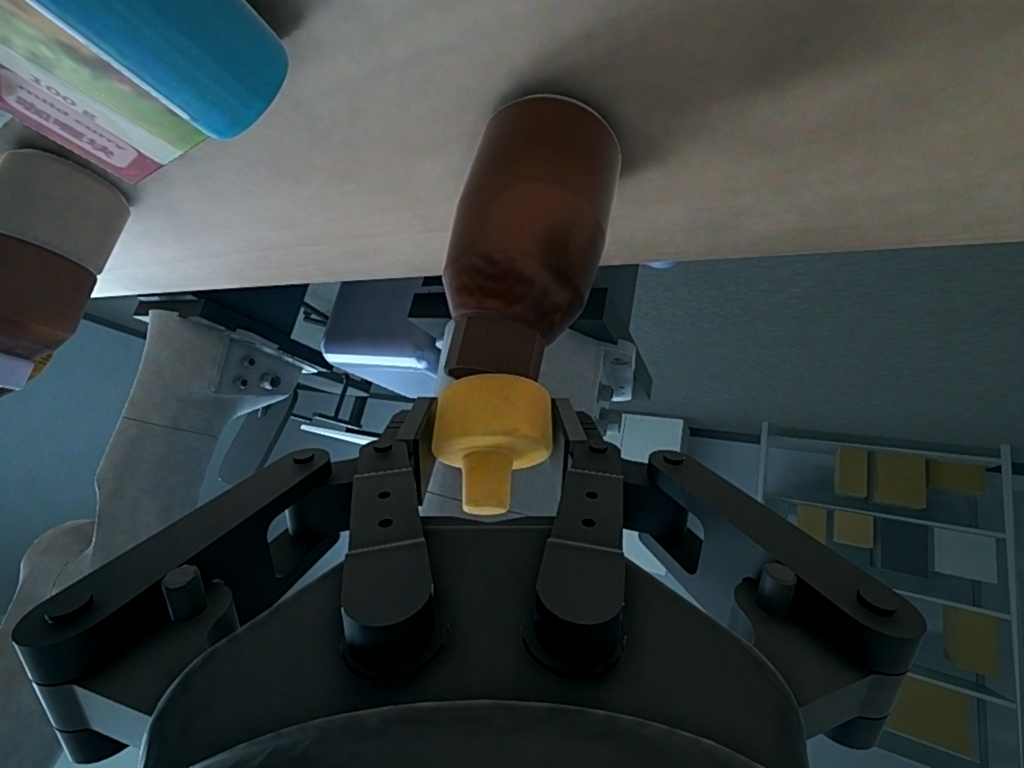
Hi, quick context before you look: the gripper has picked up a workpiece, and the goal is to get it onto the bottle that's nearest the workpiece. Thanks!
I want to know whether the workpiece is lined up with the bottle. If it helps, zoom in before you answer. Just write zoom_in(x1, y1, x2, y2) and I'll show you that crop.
zoom_in(400, 350, 600, 550)
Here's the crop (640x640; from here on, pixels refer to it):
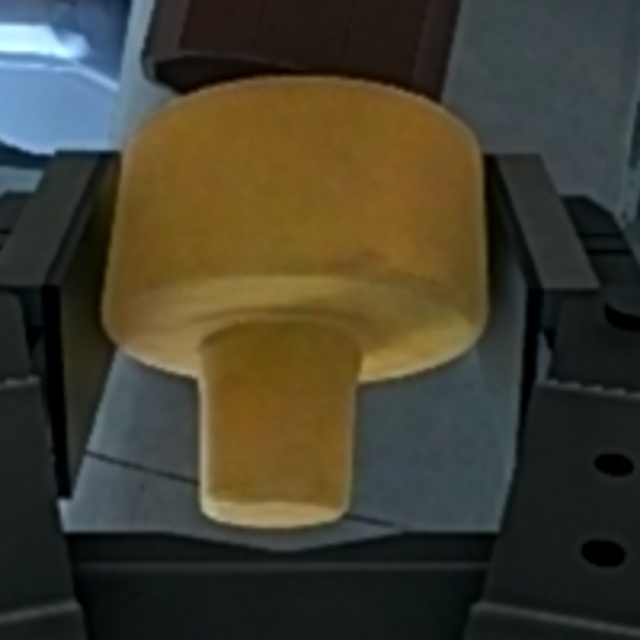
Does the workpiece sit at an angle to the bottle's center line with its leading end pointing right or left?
Left
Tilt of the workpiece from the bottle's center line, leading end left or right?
Left
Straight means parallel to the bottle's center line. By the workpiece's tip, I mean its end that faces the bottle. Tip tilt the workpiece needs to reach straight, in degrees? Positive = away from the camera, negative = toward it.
-14.6°
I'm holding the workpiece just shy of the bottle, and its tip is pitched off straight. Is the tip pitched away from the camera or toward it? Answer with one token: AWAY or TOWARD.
AWAY
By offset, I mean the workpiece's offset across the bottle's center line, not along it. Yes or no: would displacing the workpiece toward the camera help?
No
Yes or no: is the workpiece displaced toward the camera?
Yes
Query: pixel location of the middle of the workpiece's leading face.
(303, 154)
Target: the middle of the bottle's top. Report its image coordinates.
(285, 102)
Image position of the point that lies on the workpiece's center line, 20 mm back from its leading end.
(302, 325)
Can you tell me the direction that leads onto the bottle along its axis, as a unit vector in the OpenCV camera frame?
[0.21, -0.95, 0.23]
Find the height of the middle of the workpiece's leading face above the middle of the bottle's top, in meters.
0.0061 m
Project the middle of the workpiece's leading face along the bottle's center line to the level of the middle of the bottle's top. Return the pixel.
(315, 103)
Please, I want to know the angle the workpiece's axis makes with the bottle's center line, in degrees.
18.2 degrees
